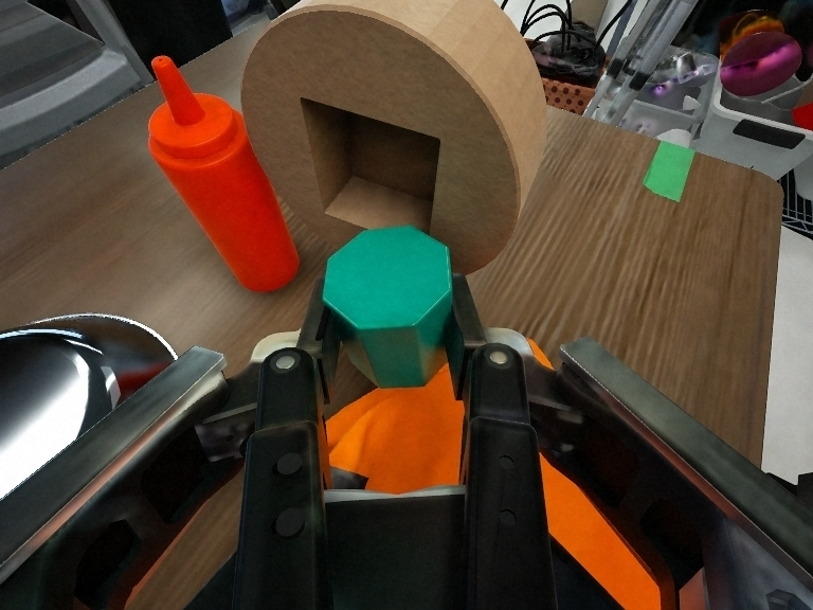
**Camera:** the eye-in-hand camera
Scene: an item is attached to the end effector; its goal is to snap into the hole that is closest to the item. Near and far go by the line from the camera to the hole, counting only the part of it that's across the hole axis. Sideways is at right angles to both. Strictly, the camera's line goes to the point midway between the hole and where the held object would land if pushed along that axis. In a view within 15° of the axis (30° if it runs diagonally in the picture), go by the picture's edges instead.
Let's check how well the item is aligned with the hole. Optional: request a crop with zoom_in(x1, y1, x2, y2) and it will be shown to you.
zoom_in(180, 20, 630, 470)
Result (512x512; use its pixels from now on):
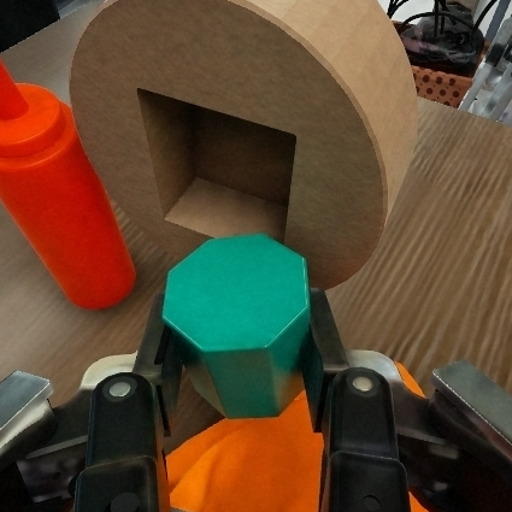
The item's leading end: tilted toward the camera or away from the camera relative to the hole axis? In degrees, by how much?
away, 15°
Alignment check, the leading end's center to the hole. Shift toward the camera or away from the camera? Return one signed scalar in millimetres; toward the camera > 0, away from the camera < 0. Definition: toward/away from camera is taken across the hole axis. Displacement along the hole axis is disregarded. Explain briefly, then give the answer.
Leading end at [244, 281], hole at [217, 185]
Gap along the axis ≈ 8.0 mm
Pushed straight in, it lands at [255, 264]
Its miss has a component of 44.1 px away from the camera
Scale that way ≈ 2.1 px/mm
Offset = 44.1 / 2.1 = 21.0 mm
So: 21.0
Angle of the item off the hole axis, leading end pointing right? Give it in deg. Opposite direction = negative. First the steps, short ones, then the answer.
Leading end at [244, 281]
30 mm back along its center line: [247, 363]
If it were straight, that would be at [200, 359]
The difference has a component of 40.1 px right
At about 3.54 px/mm, that's 40.1 / 3.54 = 11.3 mm
Its rear end leans asin(11.3 / 30) = 22° that way, so its leading end points left
So: -22
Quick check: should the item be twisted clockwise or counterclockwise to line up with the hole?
clockwise
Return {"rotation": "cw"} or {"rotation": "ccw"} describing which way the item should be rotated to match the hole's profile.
{"rotation": "cw"}
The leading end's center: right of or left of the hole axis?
right
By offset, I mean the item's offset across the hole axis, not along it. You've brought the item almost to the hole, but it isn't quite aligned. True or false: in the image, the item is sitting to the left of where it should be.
False
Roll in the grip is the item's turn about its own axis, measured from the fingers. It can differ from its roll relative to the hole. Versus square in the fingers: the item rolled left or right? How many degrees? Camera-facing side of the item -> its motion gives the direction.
left, 7°
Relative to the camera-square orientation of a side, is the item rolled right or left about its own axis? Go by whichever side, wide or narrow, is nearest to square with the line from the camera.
left
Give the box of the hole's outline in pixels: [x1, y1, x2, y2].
[136, 86, 296, 262]
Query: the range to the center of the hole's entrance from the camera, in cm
12.7 cm
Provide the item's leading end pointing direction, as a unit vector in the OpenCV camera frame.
[-0.04, -0.81, 0.58]
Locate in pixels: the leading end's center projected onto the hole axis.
[204, 203]
